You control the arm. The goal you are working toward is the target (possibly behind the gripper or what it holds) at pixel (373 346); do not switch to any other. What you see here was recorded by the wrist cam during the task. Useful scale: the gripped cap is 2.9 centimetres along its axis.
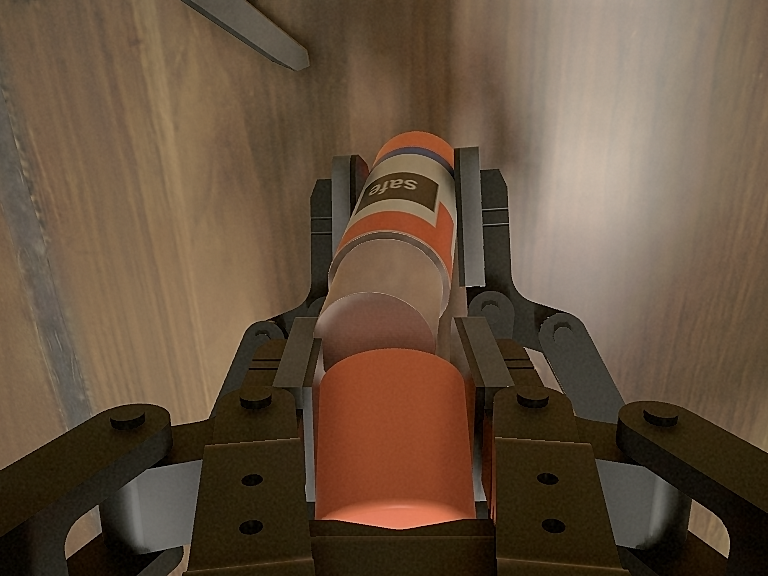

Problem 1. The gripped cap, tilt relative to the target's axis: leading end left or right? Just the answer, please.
Left
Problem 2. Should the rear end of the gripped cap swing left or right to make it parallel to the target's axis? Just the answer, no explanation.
Left
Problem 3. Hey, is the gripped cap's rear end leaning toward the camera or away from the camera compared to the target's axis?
Away
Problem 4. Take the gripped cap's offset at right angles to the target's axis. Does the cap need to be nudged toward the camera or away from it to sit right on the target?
Toward it
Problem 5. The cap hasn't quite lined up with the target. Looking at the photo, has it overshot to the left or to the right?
It has overshot to the right.
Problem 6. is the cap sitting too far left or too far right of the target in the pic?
too far right
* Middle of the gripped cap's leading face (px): (392, 389)
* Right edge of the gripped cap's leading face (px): (462, 392)
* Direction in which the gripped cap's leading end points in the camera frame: [-0.01, -0.77, 0.63]
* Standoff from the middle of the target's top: 0.0065 m
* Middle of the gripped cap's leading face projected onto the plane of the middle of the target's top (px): (395, 369)
